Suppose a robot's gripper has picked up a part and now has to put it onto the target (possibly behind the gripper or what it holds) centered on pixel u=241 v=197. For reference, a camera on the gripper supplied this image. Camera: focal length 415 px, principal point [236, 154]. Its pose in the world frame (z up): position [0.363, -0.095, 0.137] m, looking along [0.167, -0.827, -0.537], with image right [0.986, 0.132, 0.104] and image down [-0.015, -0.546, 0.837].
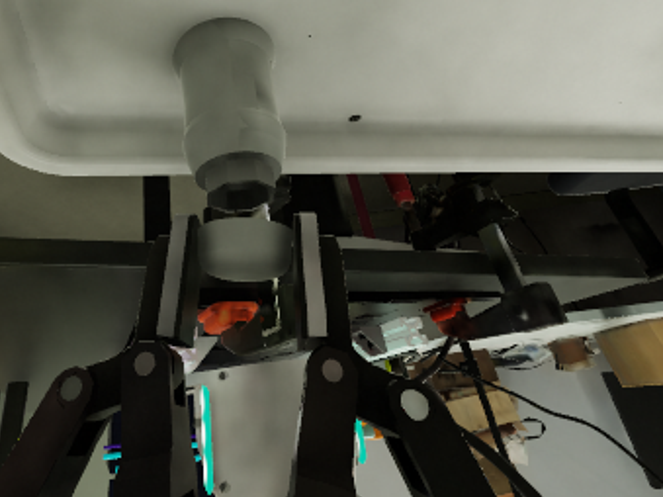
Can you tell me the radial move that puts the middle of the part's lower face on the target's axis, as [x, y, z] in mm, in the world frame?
[0.5, -1.6, 0.0]
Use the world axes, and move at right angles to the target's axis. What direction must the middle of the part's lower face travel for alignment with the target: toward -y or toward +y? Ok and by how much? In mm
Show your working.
Move to the right ≈ 0.1 mm, along [0.98, 0.20, 0.00]
Move further from the camera ≈ 1.7 mm, along [0.20, -0.98, 0.00]
y: 0.1 × 0.2 + 1.7 × -0.98 = -1.6 mm
=> -y, 1.6 mm
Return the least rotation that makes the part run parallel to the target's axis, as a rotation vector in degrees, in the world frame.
[-5, 7, 0]
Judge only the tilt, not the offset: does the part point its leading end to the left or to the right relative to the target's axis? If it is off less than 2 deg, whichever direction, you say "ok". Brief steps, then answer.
Leading end at [245, 234]
10 mm back along its center line: [244, 265]
If it were straight, that would be at [249, 264]
The difference has a component of 4.5 px to the left
At about 3.22 px/mm, that's 4.5 / 3.22 = 1.4 mm
Its rear end leans asin(1.4 / 10) = 8° that way, so its leading end points to the right
=> right
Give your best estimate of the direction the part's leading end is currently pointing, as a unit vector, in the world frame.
[0.13, 0.08, -0.99]
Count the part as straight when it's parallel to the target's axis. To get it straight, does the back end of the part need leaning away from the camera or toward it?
Toward the camera
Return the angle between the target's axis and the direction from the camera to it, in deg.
63 deg
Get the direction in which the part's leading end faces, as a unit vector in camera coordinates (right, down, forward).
[0.03, -0.87, 0.48]
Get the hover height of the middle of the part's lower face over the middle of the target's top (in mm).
14.3 mm
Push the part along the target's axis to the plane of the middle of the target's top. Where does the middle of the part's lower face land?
[240, 195]
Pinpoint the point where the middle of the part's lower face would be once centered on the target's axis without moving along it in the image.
[246, 236]
